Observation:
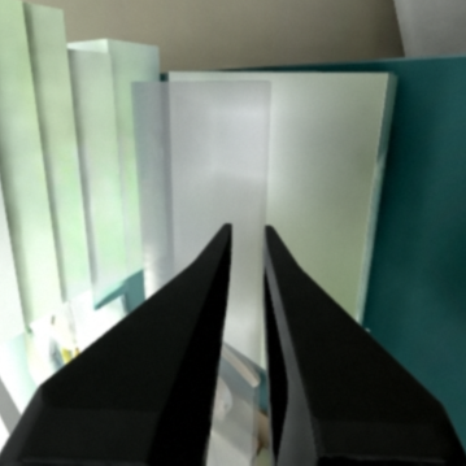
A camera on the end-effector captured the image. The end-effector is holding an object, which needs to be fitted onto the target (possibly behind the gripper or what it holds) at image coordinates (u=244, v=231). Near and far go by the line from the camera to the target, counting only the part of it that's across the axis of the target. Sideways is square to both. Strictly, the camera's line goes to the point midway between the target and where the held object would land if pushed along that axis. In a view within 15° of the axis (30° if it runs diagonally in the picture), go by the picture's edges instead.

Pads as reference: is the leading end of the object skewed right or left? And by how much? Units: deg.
Unclear from this view: somewhere between 28 degrees right and 97 degrees right. I'd look again from closer, or from another side.
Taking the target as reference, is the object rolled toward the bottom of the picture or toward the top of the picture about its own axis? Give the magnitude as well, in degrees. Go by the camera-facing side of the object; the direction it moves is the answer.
up, 1 degree
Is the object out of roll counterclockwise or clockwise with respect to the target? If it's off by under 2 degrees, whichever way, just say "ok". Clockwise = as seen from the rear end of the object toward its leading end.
ok
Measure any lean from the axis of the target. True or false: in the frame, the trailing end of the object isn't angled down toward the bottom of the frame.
True
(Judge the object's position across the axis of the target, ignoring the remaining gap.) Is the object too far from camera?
Yes
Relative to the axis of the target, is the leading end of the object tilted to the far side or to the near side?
near side
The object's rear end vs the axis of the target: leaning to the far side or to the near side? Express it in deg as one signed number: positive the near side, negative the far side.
-15
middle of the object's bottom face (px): (179, 270)
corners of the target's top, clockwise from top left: (164, 70), (393, 70), (341, 428), (172, 309)
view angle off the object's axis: 74 degrees
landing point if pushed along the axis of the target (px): (232, 237)
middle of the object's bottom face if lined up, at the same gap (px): (191, 265)
